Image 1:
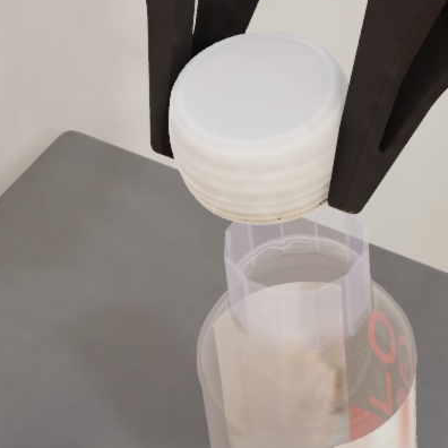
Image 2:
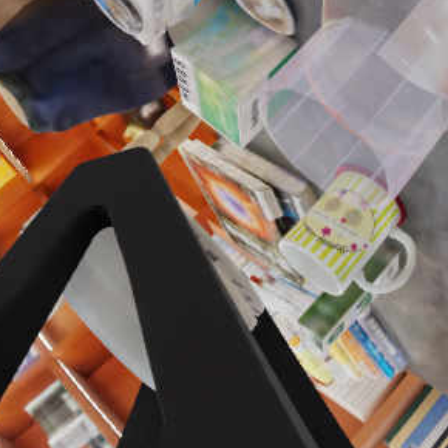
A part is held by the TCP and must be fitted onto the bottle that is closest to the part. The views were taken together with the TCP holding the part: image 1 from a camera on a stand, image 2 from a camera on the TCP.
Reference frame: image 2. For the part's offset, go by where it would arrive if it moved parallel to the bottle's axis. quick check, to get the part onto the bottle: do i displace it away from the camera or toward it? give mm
toward the camera, 2.3 mm
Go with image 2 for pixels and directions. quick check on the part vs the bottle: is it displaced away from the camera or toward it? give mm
away from the camera, 2.3 mm
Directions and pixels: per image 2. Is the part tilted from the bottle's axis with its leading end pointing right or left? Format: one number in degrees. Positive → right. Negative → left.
+3
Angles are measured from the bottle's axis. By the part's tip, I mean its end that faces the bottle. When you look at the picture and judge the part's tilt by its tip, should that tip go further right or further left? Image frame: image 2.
The tip should go further left.
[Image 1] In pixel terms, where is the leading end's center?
(268, 163)
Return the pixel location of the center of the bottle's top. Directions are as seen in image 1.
(296, 241)
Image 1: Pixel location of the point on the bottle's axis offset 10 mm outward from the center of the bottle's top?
(293, 212)
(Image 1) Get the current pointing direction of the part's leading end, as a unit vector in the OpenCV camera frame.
[0.18, 0.65, 0.74]
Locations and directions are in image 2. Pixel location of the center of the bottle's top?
(322, 150)
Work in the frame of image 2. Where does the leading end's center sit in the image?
(195, 240)
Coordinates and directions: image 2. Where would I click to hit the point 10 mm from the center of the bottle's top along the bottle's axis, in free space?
(291, 184)
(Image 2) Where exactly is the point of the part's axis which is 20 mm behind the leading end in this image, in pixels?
(116, 309)
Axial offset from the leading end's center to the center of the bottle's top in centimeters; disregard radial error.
3.11 cm
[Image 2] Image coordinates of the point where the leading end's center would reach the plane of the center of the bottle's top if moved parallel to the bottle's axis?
(298, 133)
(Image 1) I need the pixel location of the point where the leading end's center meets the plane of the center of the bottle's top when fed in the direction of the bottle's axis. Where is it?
(277, 255)
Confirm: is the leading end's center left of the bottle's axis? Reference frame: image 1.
Yes
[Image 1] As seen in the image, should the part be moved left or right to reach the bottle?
Right
